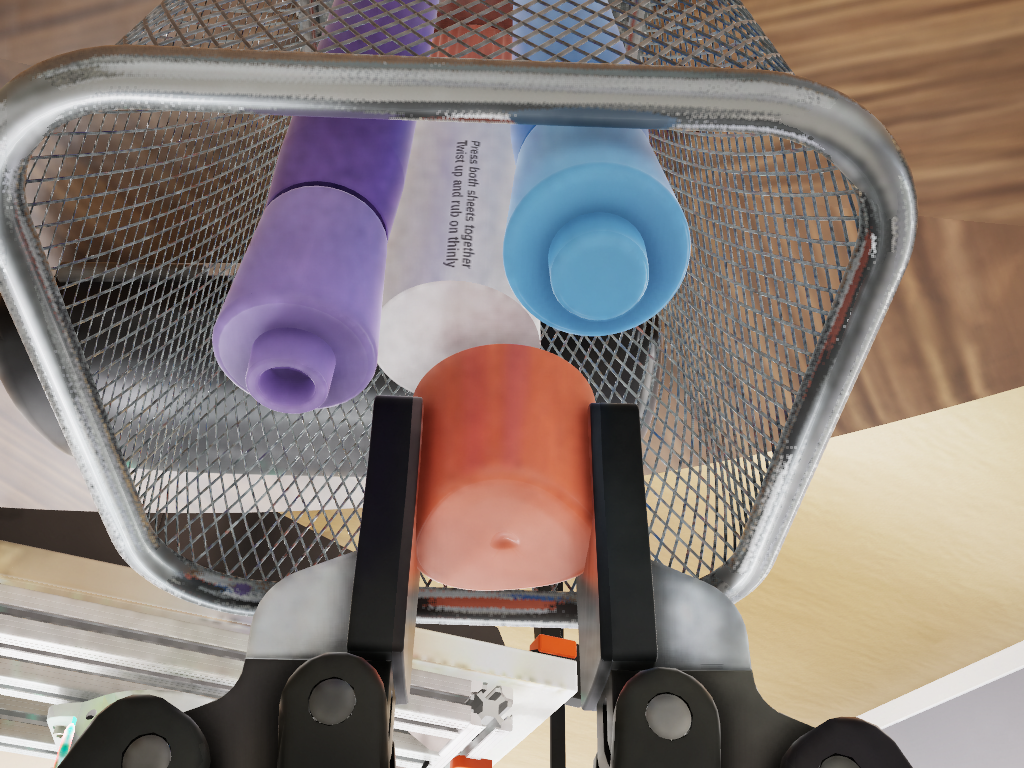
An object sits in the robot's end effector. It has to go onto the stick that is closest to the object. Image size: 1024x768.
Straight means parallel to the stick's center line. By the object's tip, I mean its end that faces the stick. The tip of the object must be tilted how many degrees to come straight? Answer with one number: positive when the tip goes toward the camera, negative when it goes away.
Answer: +2.3°

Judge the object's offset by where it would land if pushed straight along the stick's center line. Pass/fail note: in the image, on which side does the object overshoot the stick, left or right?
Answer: Right

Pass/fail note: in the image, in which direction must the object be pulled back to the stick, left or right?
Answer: Left

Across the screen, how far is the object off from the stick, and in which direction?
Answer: 7.9 mm to the right

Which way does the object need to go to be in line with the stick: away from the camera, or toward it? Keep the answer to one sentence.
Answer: It needs to go toward the camera.

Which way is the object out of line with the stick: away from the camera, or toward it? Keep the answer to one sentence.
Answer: It is out of line away from the camera.
